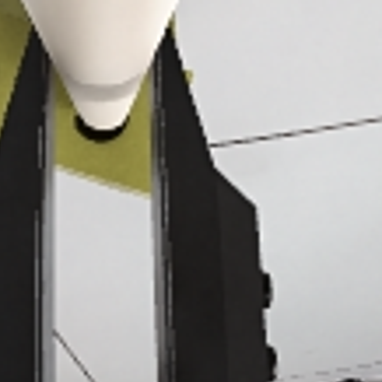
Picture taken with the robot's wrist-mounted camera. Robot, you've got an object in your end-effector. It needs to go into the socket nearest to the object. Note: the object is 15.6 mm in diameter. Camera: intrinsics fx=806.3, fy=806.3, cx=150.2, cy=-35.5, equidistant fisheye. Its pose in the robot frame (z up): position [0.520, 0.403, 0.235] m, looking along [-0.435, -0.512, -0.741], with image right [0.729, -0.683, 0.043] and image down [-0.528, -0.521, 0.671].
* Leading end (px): (103, 104)
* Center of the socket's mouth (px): (100, 113)
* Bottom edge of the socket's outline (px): (100, 142)
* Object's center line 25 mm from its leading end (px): (103, 97)
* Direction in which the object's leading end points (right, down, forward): [-0.06, 0.24, 0.97]
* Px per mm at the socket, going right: 3.3
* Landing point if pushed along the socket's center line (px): (103, 105)
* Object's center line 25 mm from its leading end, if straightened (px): (103, 90)
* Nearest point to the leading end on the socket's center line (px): (100, 112)
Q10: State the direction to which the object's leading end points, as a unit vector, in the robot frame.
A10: [-0.59, -0.59, -0.56]
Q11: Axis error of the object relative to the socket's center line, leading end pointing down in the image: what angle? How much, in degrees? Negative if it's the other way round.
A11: -4
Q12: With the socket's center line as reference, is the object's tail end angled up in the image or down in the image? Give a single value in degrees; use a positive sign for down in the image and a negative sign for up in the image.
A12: 4
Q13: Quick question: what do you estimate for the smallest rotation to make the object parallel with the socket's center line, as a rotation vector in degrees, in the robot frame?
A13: [-3, 3, 0]
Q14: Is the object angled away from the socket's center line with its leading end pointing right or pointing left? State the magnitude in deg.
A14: 0°
